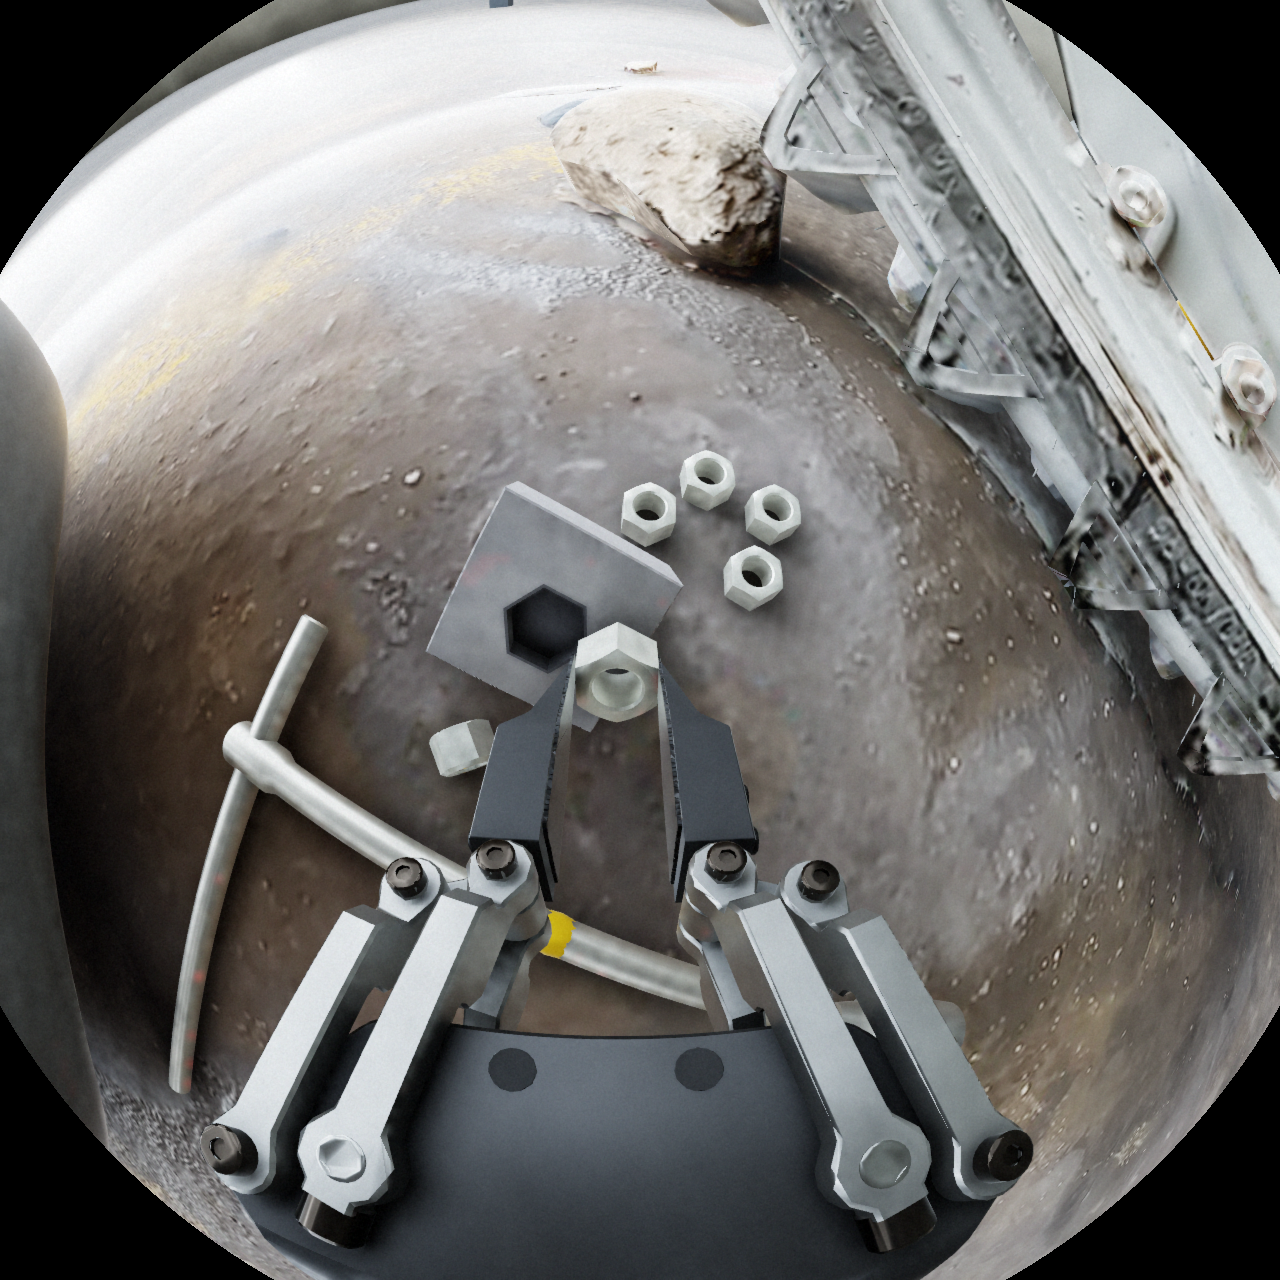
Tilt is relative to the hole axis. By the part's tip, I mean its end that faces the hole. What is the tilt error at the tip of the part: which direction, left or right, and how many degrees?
Right, 3°
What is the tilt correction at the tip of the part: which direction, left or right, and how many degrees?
Left, 3°
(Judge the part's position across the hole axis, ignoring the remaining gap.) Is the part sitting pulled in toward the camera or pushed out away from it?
Pushed out away from the camera, 4.6 mm.
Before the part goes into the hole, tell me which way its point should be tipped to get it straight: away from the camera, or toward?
Away
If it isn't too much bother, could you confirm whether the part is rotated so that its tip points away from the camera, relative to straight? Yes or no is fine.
No
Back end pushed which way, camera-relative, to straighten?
Toward the camera.
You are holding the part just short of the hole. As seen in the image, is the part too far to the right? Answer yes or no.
Yes
